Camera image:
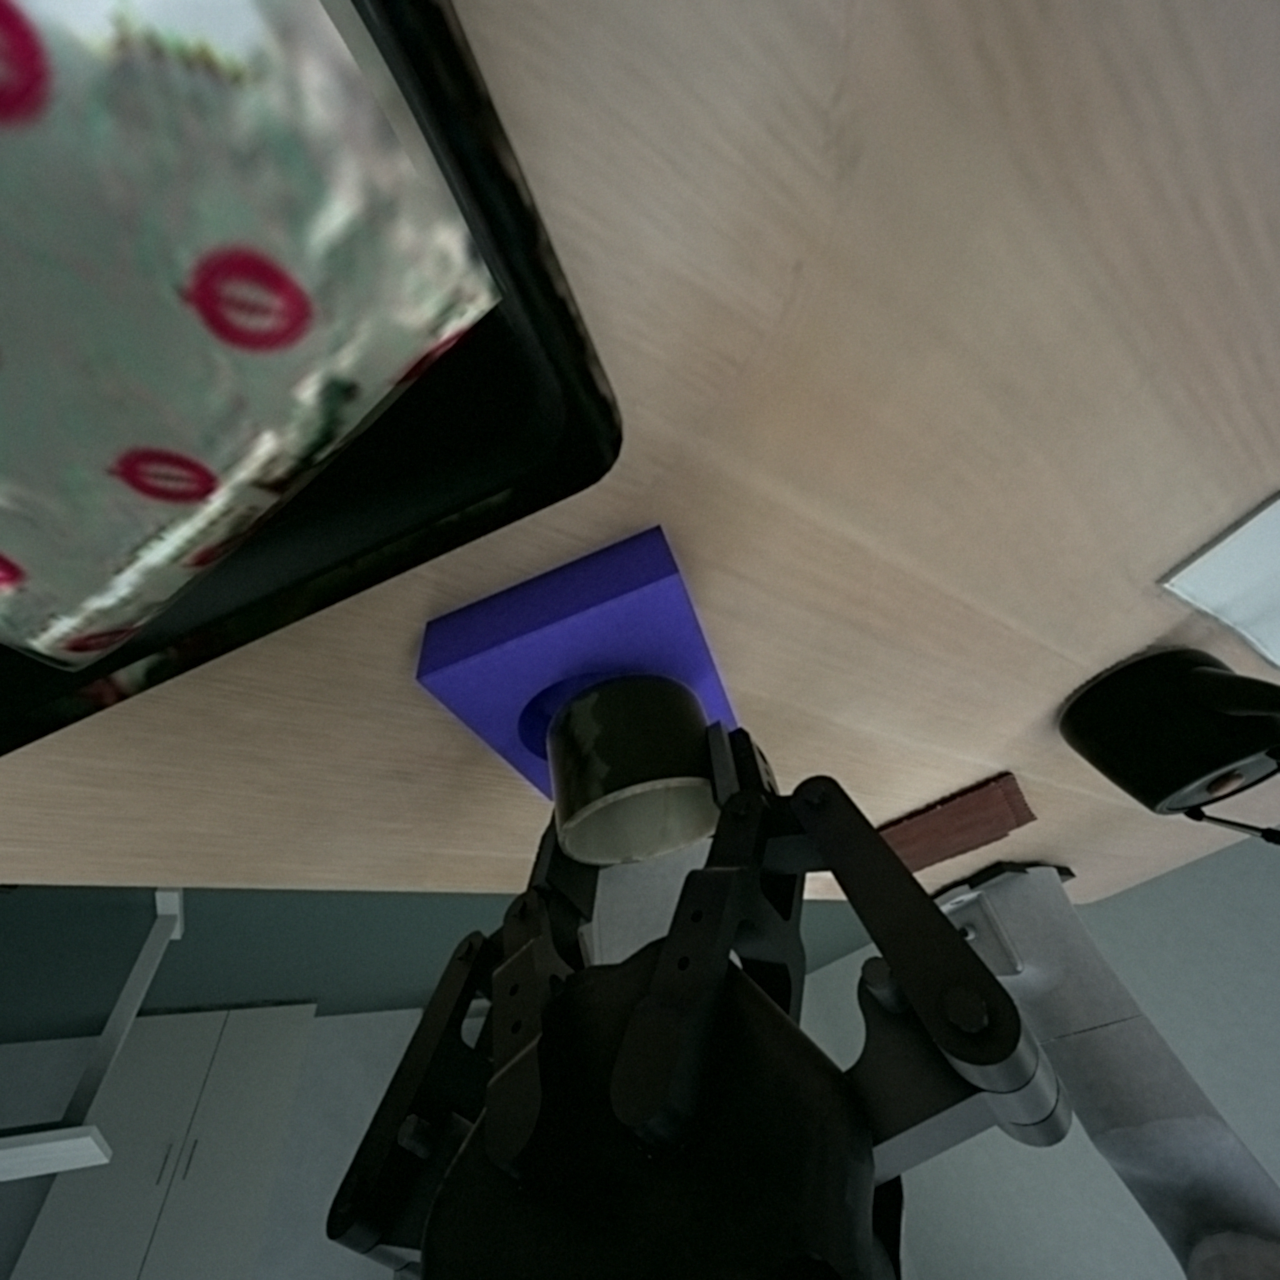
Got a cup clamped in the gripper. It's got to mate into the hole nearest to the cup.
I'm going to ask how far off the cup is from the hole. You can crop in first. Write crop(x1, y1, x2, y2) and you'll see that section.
crop(410, 560, 840, 990)
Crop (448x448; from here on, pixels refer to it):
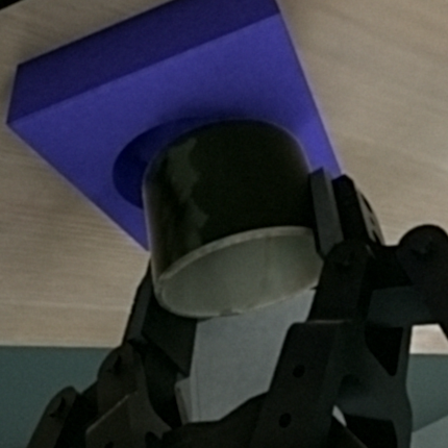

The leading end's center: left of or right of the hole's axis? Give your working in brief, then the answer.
Leading end at [222, 161], hole at [192, 170]
Gap along the axis ≈ 9.7 mm
Pushed straight in, it lands at [217, 141]
Its miss has a component of 29.8 px right
Scale that way ≈ 2.63 px/mm
Offset = 29.8 / 2.63 = 11.3 mm
Final answer: Right

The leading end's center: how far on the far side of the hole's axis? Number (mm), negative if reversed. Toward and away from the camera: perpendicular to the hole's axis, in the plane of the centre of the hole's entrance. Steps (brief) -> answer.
Leading end at [222, 161], hole at [192, 170]
Gap along the axis ≈ 9.7 mm
Pushed straight in, it lands at [217, 141]
Its miss has a component of 24.0 px towards the camera
Scale that way ≈ 1.64 px/mm
Offset = 24.0 / 1.64 = 14.6 mm
Final answer: -14.6

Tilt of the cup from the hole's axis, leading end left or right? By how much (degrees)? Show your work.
Leading end at [222, 161]
30 mm back along its center line: [239, 237]
If it were straight, that would be at [236, 235]
The difference has a component of 2.6 px right
At about 3.13 px/mm, that's 2.6 / 3.13 = 0.8 mm
Its rear end leans asin(0.8 / 30) = 2° that way, so its leading end points left
Final answer: 2° left

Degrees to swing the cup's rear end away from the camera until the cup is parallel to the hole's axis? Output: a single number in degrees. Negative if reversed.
-3

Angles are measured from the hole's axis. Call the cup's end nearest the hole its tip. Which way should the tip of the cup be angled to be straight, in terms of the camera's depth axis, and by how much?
Away from the camera, 3°
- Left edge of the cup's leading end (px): [150, 176]
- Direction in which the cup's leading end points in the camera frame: [-0.21, -0.71, 0.67]
